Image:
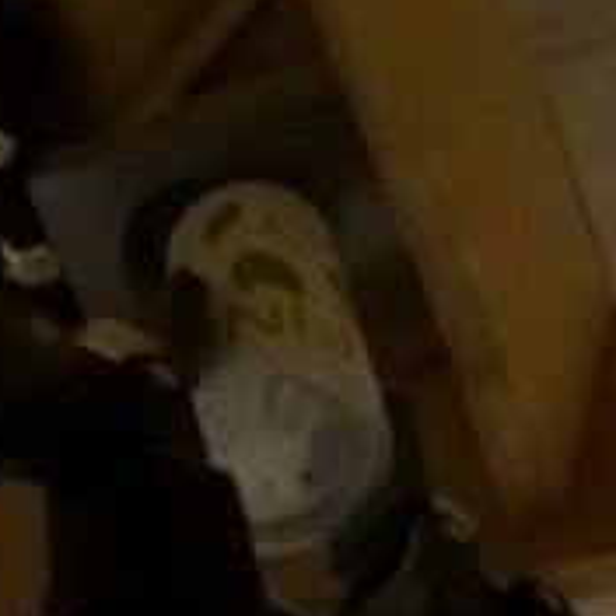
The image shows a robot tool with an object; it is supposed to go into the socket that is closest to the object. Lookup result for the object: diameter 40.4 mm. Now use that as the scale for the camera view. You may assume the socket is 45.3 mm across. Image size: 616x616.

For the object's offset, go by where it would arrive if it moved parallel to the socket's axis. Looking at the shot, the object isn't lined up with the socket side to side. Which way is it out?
Right
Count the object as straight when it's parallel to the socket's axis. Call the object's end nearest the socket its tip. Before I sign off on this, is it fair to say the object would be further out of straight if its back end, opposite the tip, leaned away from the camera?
No
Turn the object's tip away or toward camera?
toward
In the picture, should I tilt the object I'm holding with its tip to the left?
No
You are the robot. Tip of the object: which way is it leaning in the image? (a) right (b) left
b
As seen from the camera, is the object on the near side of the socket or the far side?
near
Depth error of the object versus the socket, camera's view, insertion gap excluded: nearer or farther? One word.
nearer
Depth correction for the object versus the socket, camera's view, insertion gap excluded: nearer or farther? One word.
farther
